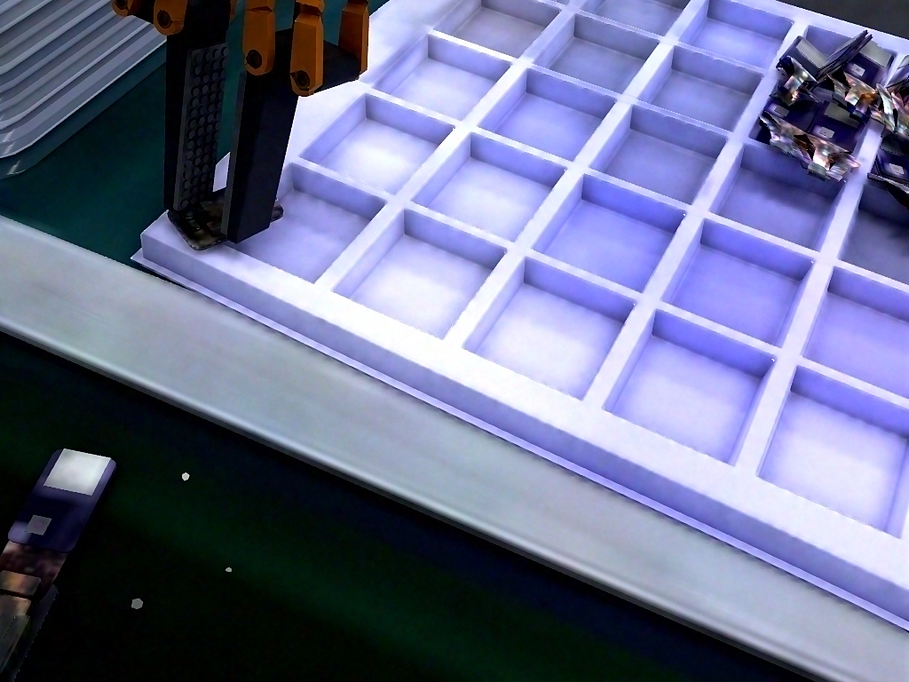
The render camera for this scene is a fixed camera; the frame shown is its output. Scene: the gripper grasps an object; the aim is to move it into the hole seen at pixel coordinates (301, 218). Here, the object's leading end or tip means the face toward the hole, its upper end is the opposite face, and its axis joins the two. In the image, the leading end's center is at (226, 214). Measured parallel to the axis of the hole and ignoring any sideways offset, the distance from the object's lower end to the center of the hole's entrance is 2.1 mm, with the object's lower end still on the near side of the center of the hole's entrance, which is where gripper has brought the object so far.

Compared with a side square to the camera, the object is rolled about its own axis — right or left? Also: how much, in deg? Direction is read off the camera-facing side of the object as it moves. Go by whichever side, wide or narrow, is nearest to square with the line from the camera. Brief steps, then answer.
Across its leading end, its midline runs from (179, 233) to (270, 196)
Square to the camera, that would run from (174, 220) to (277, 209)
So it's rolled about 23° right
Answer: Right, 23°
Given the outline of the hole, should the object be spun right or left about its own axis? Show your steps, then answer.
Across its leading end, its midline runs from (179, 233) to (270, 196)
Matched to the hole, that would run from (194, 244) to (255, 186)
So it's rolled about 26° left
Answer: Right
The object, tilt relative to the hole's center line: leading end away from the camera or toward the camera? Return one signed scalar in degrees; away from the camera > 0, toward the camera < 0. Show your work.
Leading end at (226, 214)
10 mm back along its center line: (223, 195)
If it were straight, that would be at (223, 194)
The difference has a component of 0.4 px toward the camera
At about 1.68 px/mm, that's 0.4 / 1.68 = 0.2 mm
Its upper end leans asin(0.2 / 10) = 1° that way, so its leading end points away from the camera
Answer: 1
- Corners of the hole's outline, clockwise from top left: (209, 237), (290, 161), (388, 201), (313, 283)
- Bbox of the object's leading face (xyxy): [164, 178, 287, 253]
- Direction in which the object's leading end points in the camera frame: [-0.07, 0.65, 0.76]
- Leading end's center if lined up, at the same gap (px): (301, 214)
